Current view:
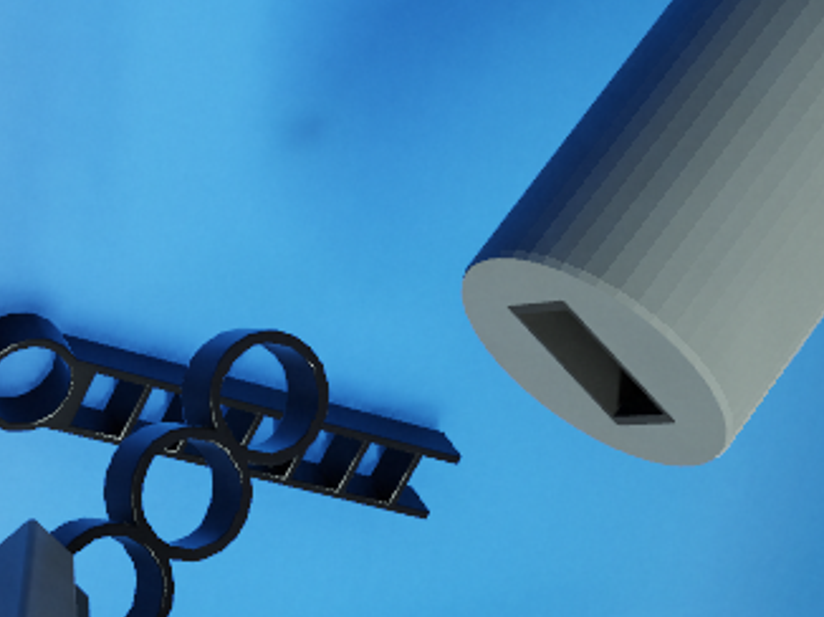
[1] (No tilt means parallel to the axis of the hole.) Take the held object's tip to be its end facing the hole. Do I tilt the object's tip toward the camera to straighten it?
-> No.
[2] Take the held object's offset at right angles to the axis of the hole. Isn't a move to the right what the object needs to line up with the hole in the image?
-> Yes
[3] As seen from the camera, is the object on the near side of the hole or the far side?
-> far
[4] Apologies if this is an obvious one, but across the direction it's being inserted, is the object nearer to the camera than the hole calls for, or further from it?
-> further
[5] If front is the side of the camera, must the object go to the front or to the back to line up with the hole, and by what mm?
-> To the front, 2.6 mm.
